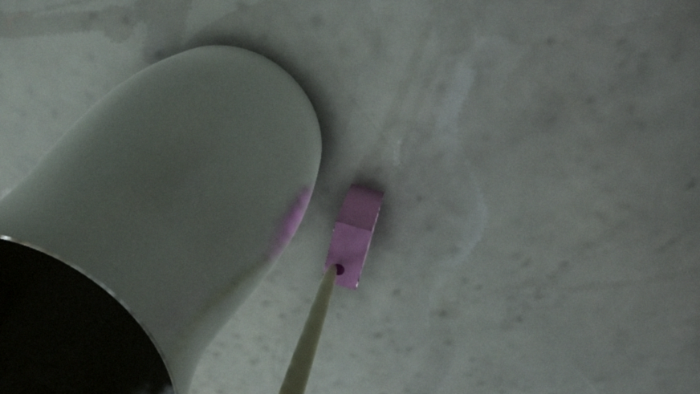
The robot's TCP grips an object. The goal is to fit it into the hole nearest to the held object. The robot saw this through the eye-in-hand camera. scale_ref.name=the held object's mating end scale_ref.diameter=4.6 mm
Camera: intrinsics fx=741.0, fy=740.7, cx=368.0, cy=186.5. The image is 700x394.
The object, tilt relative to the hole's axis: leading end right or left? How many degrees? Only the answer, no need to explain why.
left, 1°

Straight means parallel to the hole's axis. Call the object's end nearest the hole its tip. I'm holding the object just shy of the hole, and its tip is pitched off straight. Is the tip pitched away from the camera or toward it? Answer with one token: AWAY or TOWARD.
AWAY

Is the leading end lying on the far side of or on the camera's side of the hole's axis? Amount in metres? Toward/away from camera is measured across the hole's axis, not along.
camera's side, 0.002 m

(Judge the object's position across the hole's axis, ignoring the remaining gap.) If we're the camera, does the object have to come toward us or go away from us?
away from us

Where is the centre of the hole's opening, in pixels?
(338, 269)

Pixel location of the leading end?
(333, 265)

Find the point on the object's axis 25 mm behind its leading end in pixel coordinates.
(326, 285)

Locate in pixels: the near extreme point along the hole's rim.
(340, 264)

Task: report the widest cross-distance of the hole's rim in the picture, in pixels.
13 px

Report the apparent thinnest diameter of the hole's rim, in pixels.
11 px

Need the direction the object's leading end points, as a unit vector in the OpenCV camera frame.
[0.05, -0.18, 0.98]

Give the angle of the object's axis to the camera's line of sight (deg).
17°

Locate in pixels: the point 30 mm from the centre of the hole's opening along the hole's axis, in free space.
(322, 312)

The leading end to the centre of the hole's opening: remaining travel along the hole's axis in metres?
0.002 m

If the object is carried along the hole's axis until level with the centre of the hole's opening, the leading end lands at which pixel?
(334, 263)
